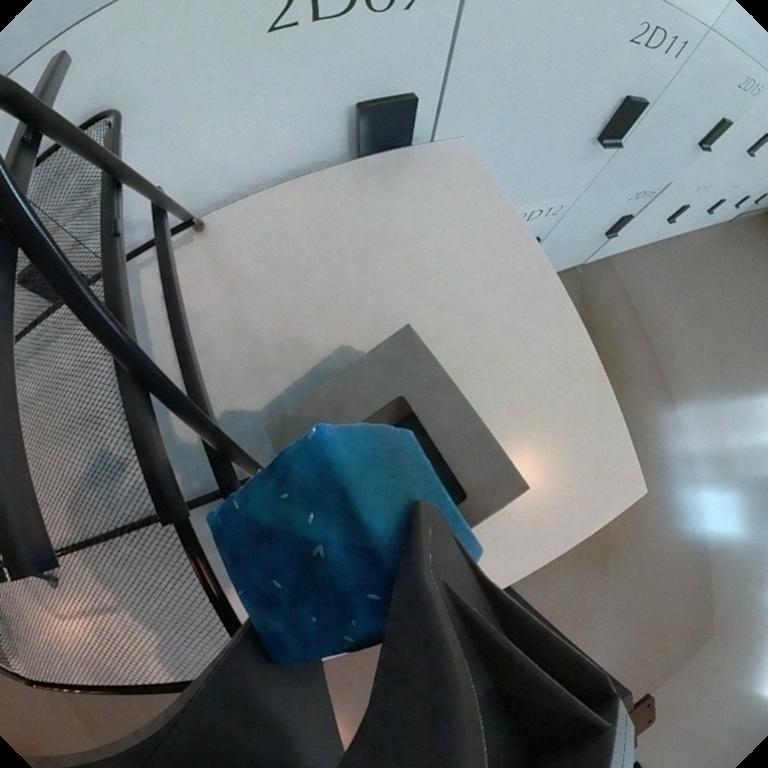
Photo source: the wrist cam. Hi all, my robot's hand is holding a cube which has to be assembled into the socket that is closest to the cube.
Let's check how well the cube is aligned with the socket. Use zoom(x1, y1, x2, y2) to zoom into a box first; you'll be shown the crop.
zoom(130, 340, 520, 730)
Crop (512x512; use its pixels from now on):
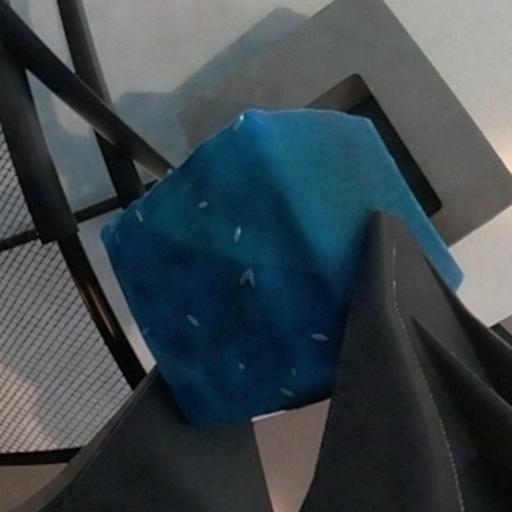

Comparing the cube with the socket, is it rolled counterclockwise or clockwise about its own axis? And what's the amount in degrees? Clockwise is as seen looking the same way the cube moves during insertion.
2.7 deg clockwise

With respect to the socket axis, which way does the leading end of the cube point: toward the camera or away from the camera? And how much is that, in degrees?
7.2 deg toward

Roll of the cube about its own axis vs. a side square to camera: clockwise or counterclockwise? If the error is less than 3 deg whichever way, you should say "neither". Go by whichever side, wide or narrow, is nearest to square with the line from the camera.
counterclockwise

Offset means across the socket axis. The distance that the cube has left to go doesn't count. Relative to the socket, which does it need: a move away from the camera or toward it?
away

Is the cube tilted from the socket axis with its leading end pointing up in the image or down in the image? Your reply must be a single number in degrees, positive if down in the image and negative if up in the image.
-12.1

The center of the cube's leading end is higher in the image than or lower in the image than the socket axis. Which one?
lower

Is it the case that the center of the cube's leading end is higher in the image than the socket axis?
no

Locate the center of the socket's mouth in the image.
[326, 183]

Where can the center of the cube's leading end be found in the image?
[336, 242]

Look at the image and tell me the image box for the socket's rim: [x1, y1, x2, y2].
[225, 70, 446, 297]

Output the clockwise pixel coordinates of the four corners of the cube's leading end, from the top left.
[232, 204], [366, 110], [468, 279], [310, 351]

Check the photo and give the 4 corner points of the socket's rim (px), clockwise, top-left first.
[225, 160], [357, 70], [446, 206], [294, 297]

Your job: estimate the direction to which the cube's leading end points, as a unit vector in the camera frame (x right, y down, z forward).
[0.45, 0.14, 0.88]

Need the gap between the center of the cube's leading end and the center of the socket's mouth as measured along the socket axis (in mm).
18

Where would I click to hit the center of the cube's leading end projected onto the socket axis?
[308, 178]

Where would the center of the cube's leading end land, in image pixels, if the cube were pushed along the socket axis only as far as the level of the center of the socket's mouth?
[352, 241]
